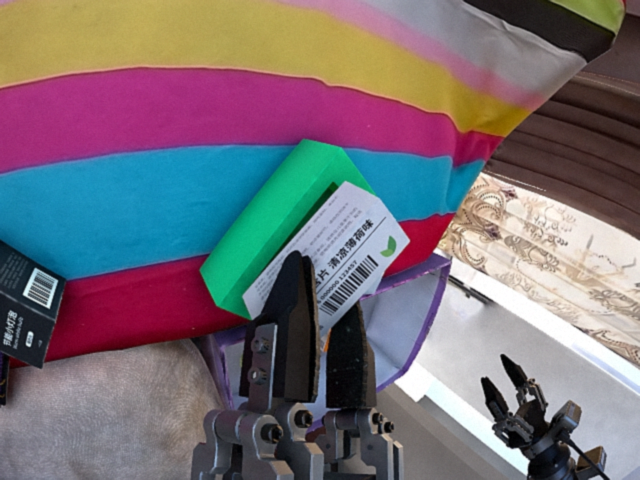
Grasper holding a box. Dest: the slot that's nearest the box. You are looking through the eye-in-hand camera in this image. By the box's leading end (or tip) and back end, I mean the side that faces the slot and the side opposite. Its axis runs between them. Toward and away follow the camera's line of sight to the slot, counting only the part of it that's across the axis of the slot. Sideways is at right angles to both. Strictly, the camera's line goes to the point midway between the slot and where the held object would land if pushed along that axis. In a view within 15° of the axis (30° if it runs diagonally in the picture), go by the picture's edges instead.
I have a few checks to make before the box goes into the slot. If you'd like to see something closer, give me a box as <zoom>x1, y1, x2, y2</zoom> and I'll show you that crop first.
<zoom>170, 110, 420, 360</zoom>
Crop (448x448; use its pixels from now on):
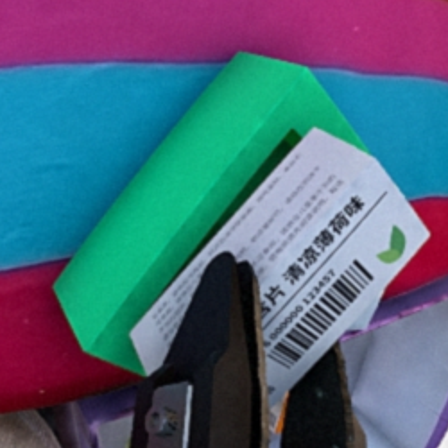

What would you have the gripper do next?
Swing the box's back end 5° toward the top of the picture and 5° further from the camera, pivoting on its leading end. Shift the box 8.8 mm further from the camera. Then guide it straight in.

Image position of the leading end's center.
[256, 261]

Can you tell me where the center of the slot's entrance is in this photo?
[247, 252]

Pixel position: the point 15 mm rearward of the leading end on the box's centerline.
[282, 289]

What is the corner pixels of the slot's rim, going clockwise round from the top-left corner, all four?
[292, 125], [345, 188], [209, 361], [135, 326]

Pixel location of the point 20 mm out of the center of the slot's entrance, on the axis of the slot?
[285, 282]

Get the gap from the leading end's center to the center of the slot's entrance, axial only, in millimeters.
14.6 mm

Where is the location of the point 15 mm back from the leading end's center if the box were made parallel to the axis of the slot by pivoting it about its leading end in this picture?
[288, 287]

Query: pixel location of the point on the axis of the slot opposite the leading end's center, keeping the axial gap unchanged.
[274, 274]

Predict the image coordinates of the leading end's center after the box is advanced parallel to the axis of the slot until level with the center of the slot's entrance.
[229, 240]
